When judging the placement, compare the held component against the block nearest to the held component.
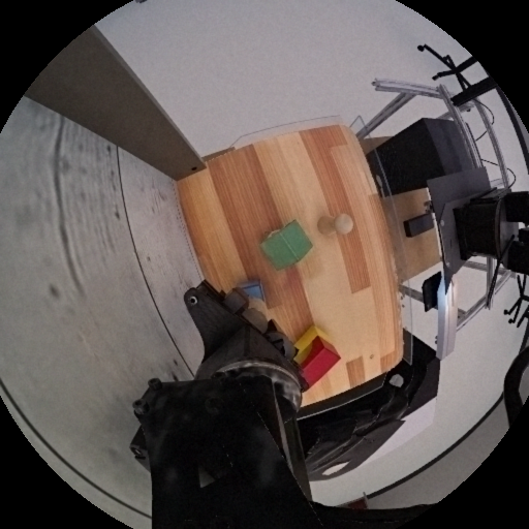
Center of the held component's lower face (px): x=251, y=310
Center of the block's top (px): x=250, y=300
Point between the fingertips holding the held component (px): x=252, y=313
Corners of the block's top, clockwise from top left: x=233, y=290, x=260, y=283, x=266, y=309, x=241, y=315
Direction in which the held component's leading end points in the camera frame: [0.00, -0.16, 0.99]
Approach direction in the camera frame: [-0.03, -0.15, 0.99]
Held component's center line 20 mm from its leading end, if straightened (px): x=250, y=319
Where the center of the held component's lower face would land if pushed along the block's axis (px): x=252, y=300
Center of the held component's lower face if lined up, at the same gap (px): x=249, y=310
